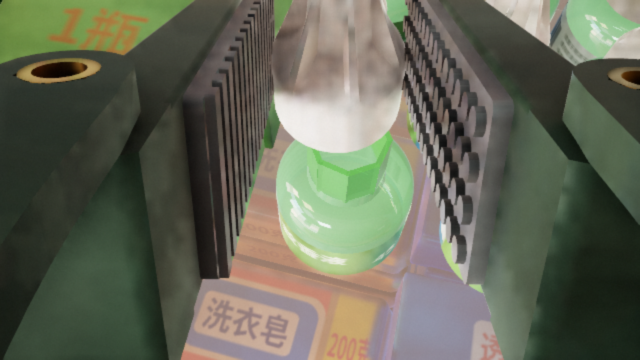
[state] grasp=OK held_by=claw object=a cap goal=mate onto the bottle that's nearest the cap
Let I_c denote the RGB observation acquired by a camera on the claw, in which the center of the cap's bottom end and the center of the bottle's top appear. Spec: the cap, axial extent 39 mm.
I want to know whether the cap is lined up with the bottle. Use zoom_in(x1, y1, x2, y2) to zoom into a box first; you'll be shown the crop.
zoom_in(150, 0, 440, 290)
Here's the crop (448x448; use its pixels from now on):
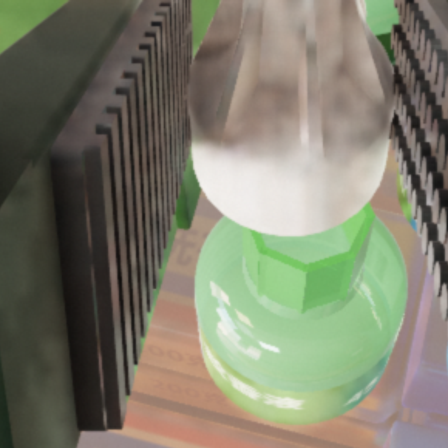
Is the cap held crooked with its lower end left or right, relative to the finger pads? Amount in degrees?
0 degrees
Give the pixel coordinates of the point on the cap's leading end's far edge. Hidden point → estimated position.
(296, 71)
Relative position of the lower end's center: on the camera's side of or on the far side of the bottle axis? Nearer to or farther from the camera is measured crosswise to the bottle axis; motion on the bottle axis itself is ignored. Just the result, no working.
camera's side
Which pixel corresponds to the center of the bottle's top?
(309, 212)
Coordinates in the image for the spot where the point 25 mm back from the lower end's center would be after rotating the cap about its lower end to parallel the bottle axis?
(296, 30)
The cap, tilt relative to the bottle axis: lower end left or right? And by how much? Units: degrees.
right, 1 degree
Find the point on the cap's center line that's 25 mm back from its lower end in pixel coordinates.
(293, 35)
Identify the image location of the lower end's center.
(289, 150)
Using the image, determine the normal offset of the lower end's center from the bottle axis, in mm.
5 mm
